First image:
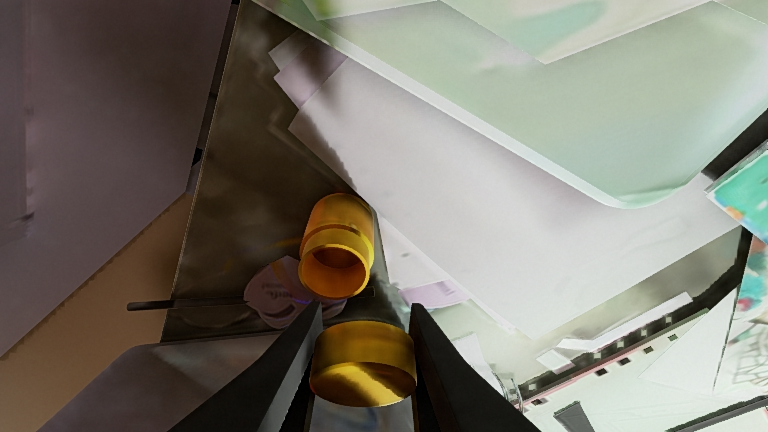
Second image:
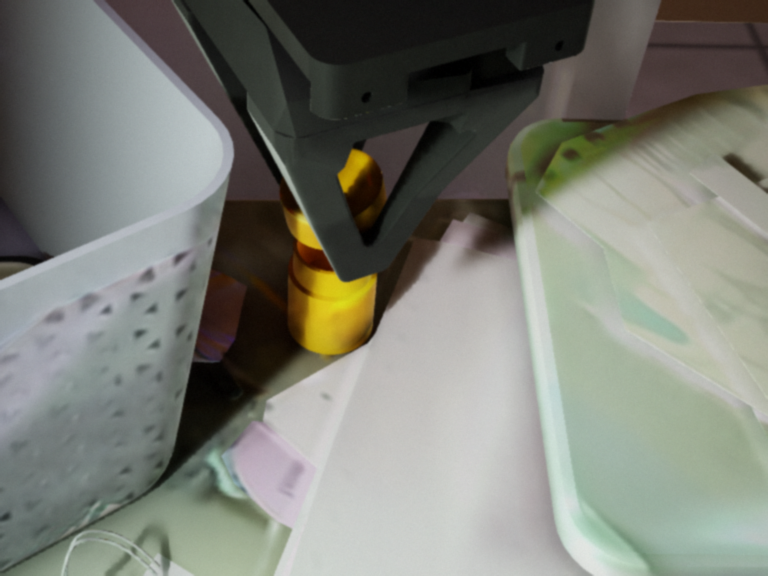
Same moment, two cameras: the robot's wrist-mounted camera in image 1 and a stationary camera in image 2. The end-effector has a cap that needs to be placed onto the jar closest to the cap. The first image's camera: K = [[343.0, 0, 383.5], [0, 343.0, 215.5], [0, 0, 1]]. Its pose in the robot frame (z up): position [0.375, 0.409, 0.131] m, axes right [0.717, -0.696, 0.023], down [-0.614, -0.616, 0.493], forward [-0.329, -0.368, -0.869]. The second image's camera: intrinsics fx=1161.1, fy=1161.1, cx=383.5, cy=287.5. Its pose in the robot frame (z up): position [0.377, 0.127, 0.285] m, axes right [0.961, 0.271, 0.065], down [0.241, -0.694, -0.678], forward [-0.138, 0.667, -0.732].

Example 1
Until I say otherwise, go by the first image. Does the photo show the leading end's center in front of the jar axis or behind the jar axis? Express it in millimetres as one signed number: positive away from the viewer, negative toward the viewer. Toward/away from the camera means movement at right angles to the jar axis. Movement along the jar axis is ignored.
4.7
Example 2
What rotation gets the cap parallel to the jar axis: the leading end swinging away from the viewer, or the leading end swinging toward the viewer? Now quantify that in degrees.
12 degrees away
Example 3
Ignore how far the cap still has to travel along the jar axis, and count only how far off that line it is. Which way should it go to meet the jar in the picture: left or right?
Left
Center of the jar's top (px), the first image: (333, 273)
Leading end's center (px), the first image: (364, 347)
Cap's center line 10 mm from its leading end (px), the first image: (363, 383)
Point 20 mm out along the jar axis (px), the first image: (326, 316)
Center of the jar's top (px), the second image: (334, 245)
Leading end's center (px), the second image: (336, 210)
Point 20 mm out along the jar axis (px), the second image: (336, 196)
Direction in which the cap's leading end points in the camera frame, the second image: [0.12, 0.61, 0.79]
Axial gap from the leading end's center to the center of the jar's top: 26.3 mm
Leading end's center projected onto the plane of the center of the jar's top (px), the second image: (333, 275)
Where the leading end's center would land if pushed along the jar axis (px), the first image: (366, 286)
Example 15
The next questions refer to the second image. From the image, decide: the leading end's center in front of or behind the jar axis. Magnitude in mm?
12.6 mm in front
